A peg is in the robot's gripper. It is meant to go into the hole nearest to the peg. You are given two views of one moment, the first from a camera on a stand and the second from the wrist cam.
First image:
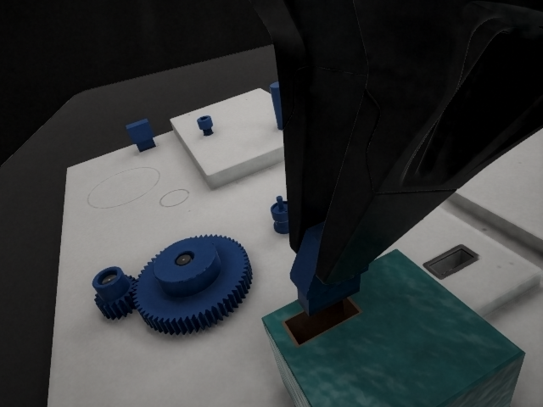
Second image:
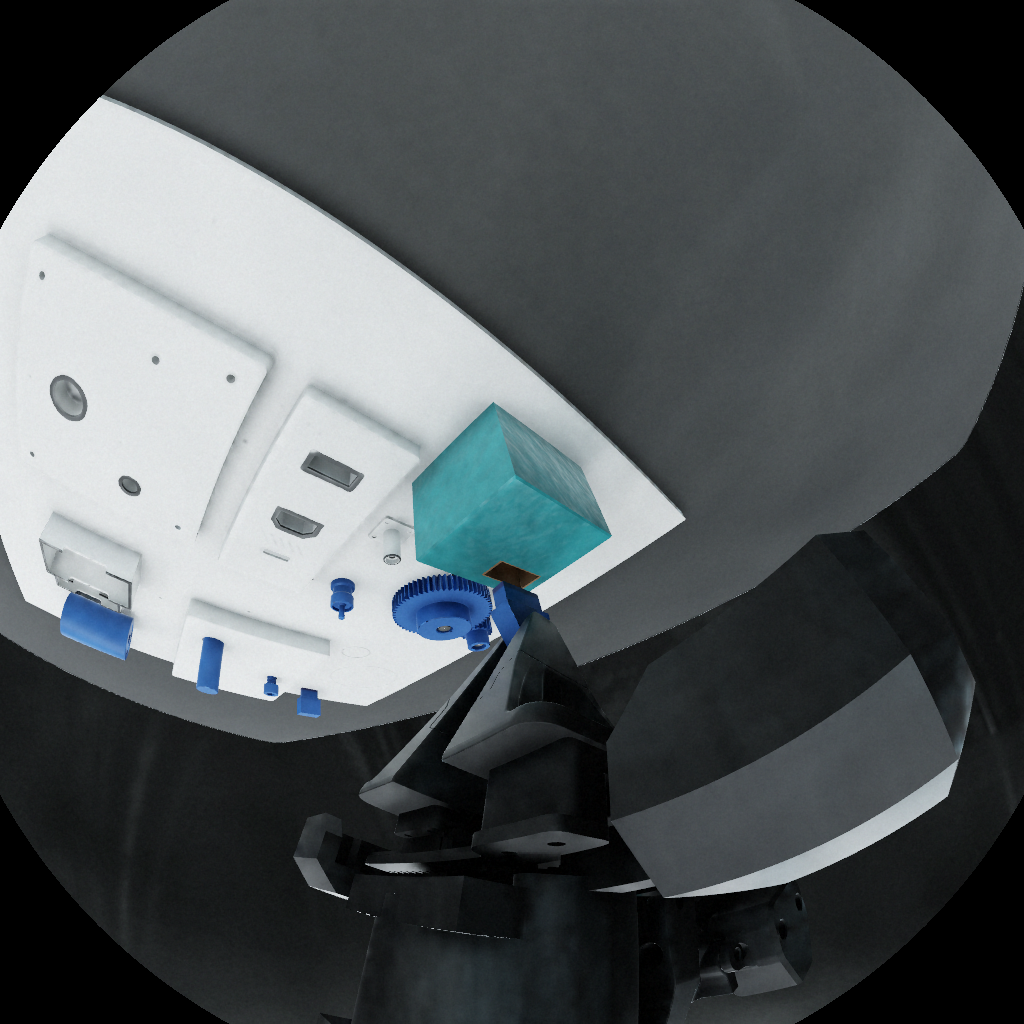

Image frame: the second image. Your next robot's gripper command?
Tilt the peg's tail end 7 degrees away from the camera, pivoting on its leading end. Twist it 3 degrees clockwise, as seen from its tail end. Shift the peg 3.5 mm away from the camera. Then guide it straight in.
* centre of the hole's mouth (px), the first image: (321,316)
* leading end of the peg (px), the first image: (329,296)
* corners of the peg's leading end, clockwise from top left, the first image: (297,301), (347,277), (359,291), (309,316)
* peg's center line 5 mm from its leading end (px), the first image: (329,285)
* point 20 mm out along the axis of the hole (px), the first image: (313,273)
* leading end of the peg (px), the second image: (515,592)
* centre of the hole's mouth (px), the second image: (512,575)
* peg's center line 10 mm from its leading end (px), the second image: (520,613)
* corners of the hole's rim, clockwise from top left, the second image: (484,574), (502,561), (539,576), (521,588)
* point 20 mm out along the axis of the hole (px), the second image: (522,619)
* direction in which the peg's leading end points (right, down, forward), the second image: [-0.18, -0.66, 0.73]
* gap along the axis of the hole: 9.7 mm
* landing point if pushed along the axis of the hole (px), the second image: (510,571)
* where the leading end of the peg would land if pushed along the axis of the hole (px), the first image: (332,316)
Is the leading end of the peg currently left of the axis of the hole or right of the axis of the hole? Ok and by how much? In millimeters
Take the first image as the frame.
right, 3.5 mm
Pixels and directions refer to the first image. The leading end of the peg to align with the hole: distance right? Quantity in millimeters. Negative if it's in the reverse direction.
-3.5
